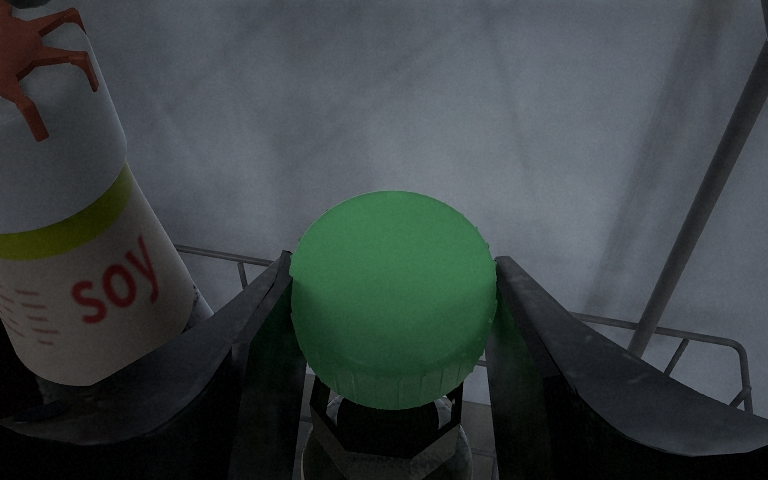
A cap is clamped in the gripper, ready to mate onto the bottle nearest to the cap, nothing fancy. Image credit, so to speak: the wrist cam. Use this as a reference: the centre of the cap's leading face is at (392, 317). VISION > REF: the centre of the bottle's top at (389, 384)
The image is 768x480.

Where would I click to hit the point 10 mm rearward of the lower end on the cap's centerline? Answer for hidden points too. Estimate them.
(392, 294)
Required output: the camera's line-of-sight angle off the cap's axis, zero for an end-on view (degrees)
24 degrees
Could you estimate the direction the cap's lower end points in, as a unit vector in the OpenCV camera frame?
[0.01, 0.51, 0.86]
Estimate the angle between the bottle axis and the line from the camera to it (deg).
28 degrees
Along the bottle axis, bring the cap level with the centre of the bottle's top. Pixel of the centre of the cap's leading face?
(392, 348)
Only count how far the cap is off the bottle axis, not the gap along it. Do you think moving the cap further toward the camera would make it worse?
No
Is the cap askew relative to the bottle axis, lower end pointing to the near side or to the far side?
Far side
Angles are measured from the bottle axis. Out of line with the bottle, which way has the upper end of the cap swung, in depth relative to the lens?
Toward the lens
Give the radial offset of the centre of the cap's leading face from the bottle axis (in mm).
8.1 mm
